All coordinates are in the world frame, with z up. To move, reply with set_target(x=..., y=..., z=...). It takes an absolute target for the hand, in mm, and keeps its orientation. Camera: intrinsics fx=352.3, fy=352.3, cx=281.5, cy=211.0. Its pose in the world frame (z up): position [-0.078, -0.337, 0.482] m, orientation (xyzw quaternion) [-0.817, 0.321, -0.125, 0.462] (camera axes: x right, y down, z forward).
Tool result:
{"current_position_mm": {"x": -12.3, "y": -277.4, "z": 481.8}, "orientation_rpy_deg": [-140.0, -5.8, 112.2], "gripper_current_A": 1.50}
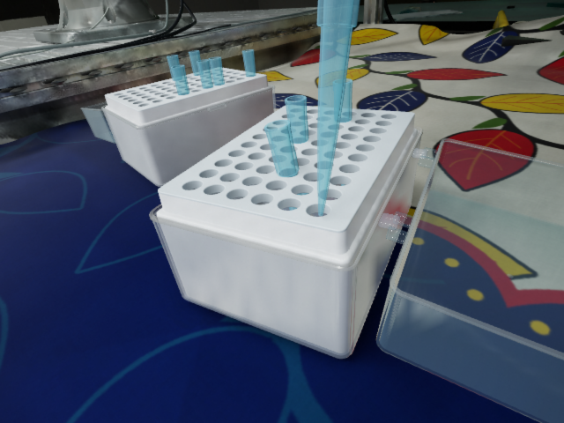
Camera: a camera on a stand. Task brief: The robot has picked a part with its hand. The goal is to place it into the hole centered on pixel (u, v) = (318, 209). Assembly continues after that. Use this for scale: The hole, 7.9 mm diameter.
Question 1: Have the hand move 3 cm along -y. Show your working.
Now at {"x": -12.3, "y": -277.4, "z": 481.8}
Move by {"x": 0.0, "y": -30.0, "z": 0.0}
x: -12.3 + 0.0 = -12.3
y: -277.4 - 30.0 = -307.4
z: 481.8 + 0.0 = 481.8
So: set_target(x=-12.3, y=-307.4, z=481.8)
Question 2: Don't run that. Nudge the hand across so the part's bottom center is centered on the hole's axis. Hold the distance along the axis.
set_target(x=-9.1, y=-273.0, z=481.8)
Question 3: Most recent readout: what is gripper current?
1.50 A
